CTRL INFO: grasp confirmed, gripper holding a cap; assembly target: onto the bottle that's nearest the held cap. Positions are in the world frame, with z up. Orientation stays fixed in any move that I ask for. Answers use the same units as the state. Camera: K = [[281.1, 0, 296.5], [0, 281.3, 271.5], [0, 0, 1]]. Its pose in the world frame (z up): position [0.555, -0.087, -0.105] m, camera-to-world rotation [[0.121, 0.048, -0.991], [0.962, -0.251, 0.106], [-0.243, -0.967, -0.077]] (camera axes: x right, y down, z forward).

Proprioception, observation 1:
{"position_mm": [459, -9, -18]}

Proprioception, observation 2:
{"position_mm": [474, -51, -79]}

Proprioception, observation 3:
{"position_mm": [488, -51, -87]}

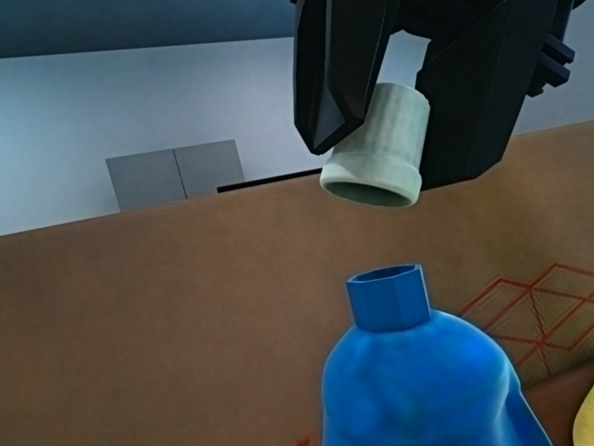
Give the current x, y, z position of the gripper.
[488, -51, -87]

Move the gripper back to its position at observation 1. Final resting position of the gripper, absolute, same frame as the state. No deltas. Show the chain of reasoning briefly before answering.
Now at [488, -51, -87]
Move by [-29, 42, 69]
x: 488 - 29 = 459
y: -51 + 42 = -9
z: -87 + 69 = -18
Answer: [459, -9, -18]

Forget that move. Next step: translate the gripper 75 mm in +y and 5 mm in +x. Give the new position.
[493, 24, -87]
